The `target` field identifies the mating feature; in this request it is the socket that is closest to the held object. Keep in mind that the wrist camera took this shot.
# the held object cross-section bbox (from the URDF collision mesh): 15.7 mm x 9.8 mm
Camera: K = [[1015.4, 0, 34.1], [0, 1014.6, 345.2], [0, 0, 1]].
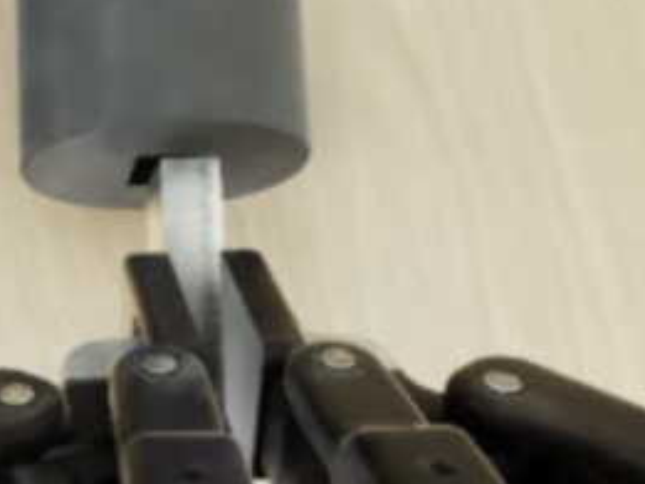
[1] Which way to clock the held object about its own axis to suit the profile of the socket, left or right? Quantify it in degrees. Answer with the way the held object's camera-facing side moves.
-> 1° left

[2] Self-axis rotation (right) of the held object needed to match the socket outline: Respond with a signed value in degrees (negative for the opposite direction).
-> -1

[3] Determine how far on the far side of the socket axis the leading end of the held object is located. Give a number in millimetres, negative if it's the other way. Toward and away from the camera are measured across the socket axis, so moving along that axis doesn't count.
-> -7.9

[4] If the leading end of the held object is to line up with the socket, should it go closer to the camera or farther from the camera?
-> Farther
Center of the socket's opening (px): [163, 170]
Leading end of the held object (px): [180, 170]
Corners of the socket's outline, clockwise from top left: [137, 155], [204, 154], [187, 184], [126, 185]
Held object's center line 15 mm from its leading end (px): [184, 255]
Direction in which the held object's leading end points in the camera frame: [-0.02, -0.99, 0.15]
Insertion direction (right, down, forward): [-0.03, -0.99, 0.14]
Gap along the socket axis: 2.7 mm
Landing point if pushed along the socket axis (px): [180, 155]
